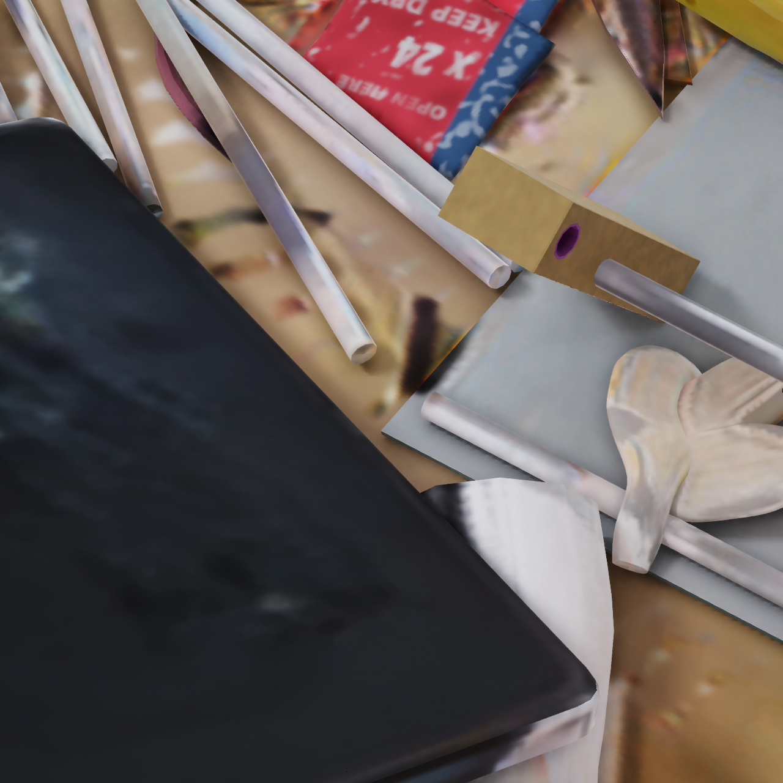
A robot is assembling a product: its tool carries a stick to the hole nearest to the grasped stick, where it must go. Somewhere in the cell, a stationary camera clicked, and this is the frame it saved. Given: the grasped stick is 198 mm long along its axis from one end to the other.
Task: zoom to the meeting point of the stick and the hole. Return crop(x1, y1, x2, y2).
crop(490, 180, 700, 390)
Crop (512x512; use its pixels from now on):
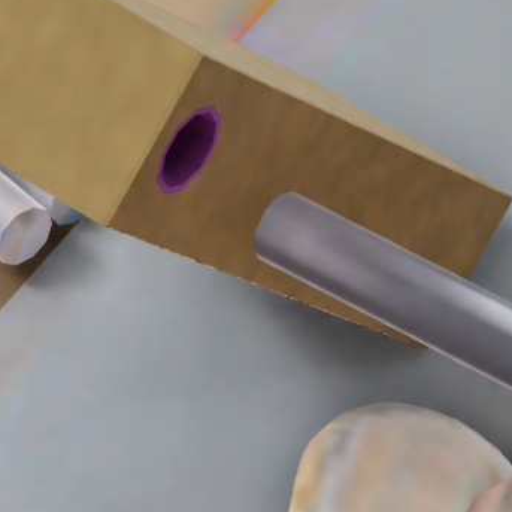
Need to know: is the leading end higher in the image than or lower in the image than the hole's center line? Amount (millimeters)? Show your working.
Leading end at (274, 224), hole at (188, 150)
Gap along the axis ≈ 11.0 mm
Pushed straight in, it lands at (183, 170)
Its miss has a component of 20.4 px down in the image
Scale that way ≈ 10.62 px/mm
Offset = 20.4 / 10.62 = 1.9 mm
Answer: lower, 1.9 mm
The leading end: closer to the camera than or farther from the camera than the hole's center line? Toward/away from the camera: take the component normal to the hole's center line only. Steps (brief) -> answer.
Leading end at (274, 224), hole at (188, 150)
Gap along the axis ≈ 11.0 mm
Pushed straight in, it lands at (183, 170)
Its miss has a component of 6.0 px farther from the camera
Scale that way ≈ 4.57 px/mm
Offset = 6.0 / 4.57 = 1.3 mm
Answer: farther
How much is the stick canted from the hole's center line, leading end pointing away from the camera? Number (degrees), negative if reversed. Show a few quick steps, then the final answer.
Leading end at (274, 224)
20 mm back along its center line: (447, 313)
If it were straight, that would be at (445, 325)
The difference has a component of 4.0 px closer to the camera
At about 4.2 px/mm, that's 4.0 / 4.2 = 1.0 mm
Its rear end leans asin(1.0 / 20) = 3° that way, so its leading end points farther from the camera
Answer: 3
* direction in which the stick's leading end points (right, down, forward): [-0.75, -0.43, 0.50]
